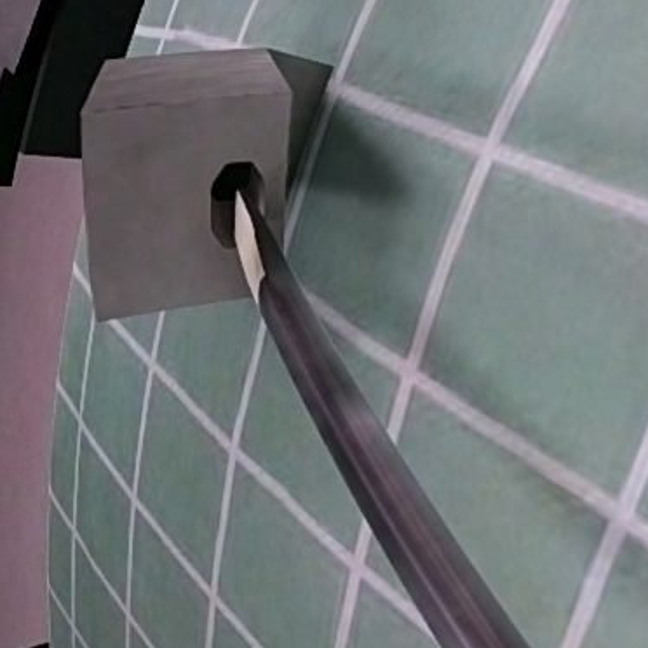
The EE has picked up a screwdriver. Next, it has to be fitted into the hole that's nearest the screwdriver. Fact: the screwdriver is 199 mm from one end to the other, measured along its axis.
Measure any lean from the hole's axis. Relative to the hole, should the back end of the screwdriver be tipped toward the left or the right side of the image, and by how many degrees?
Toward the left side, 5 degrees
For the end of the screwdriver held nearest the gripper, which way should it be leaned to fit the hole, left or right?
left
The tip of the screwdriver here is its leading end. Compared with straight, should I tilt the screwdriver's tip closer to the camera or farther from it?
Farther from the camera.
